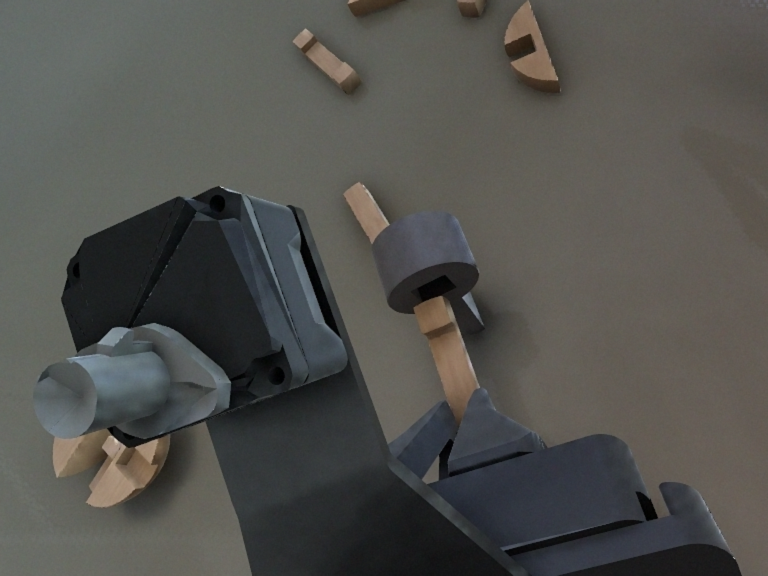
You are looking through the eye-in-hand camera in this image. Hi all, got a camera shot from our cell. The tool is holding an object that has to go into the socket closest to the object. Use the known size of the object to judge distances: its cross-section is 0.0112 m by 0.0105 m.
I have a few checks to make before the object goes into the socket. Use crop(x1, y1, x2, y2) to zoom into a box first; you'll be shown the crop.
crop(330, 230, 500, 400)
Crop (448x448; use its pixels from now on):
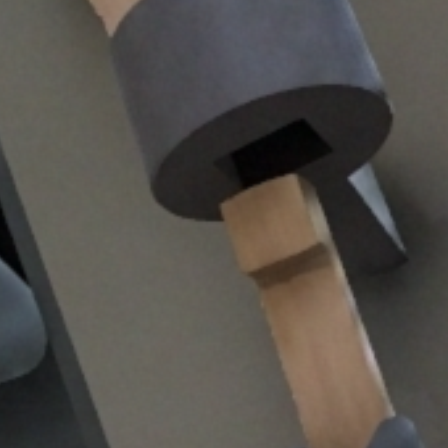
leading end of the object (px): (264, 187)
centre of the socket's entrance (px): (273, 156)
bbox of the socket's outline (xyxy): [210, 117, 334, 193]
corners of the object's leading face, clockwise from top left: (214, 195), (291, 163), (312, 181), (239, 211)
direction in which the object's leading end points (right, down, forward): [-0.28, -0.89, 0.36]
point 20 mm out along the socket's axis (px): (322, 287)
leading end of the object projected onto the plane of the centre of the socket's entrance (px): (259, 175)
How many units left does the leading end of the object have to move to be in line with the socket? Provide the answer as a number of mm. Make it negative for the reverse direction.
-2.6
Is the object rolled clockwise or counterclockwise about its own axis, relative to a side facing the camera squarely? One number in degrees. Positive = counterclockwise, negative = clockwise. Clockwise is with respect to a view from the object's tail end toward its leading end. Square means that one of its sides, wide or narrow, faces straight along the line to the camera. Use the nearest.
12
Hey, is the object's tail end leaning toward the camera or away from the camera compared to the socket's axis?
away
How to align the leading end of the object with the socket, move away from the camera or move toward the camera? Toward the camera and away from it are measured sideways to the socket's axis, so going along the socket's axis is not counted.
toward
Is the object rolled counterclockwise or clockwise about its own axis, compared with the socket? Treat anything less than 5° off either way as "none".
none
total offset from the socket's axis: 4.7 mm
